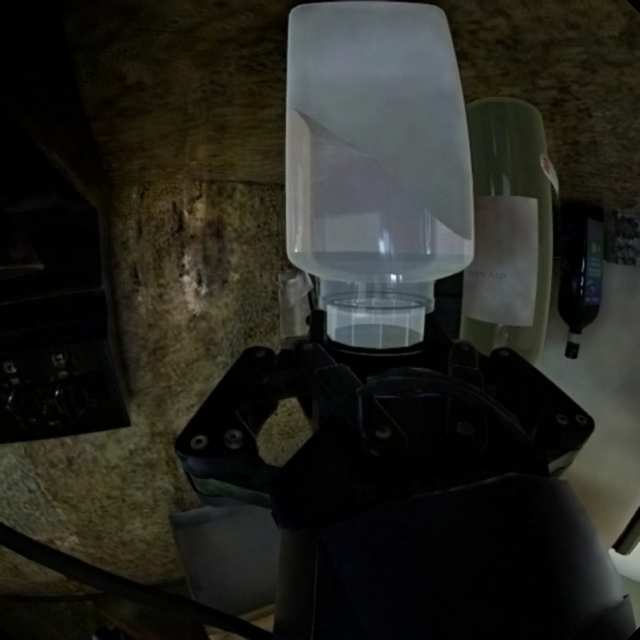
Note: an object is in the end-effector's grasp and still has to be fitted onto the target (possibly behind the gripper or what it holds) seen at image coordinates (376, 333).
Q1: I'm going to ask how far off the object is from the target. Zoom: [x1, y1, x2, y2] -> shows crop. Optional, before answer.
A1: [260, 260, 430, 430]
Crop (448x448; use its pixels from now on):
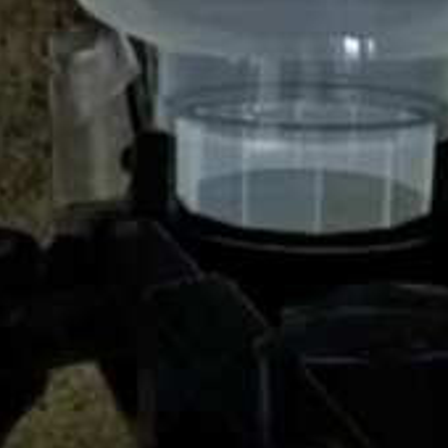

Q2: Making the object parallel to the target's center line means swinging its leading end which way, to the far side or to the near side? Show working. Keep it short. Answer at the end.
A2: Leading end at [308, 216]
10 mm back along its center line: [306, 267]
If it were straight, that would be at [306, 265]
The difference has a component of 1.4 px to the near side
At about 1.74 px/mm, that's 1.4 / 1.74 = 0.8 mm
Its tail end leans asin(0.8 / 10) = 5° that way, so its leading end points to the far side
=> Near side

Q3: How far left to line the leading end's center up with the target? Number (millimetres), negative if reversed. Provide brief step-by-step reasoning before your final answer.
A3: Leading end at [308, 216], target at [305, 194]
Gap along the axis ≈ 4.4 mm
Pushed straight on, it lands at [309, 194]
Its miss has a component of 3.9 px right
Scale that way ≈ 5.23 px/mm
Offset = 3.9 / 5.23 = 0.7 mm
=> 0.7
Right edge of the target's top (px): [433, 198]
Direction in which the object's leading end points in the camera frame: [0.00, -0.99, -0.14]
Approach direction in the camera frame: [-0.01, -0.98, -0.21]
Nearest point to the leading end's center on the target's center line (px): [305, 217]
